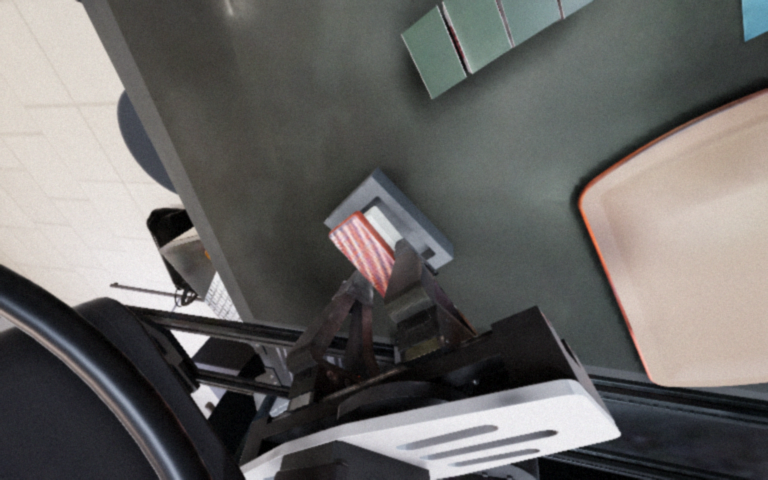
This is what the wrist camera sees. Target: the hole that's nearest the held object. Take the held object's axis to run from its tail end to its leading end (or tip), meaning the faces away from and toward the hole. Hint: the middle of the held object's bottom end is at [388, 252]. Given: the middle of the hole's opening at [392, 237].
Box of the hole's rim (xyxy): [348, 195, 436, 273]
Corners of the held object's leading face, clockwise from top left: [342, 230], [375, 204], [435, 274], [400, 295]
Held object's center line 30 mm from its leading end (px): [381, 274]
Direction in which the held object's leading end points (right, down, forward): [0.17, -0.42, 0.89]
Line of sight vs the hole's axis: 34.2°
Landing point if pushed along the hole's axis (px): [396, 230]
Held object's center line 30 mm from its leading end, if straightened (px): [380, 279]
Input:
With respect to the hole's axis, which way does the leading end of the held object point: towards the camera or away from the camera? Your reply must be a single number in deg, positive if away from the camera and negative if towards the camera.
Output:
8.4
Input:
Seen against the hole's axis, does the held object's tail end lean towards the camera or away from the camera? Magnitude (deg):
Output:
Towards, 8.4°
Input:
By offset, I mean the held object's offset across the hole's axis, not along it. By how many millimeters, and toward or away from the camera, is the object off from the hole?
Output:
8 mm toward the camera.
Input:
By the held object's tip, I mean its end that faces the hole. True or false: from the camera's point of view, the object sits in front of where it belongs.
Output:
True
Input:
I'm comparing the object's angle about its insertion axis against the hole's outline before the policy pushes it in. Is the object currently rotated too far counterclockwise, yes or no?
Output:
No.
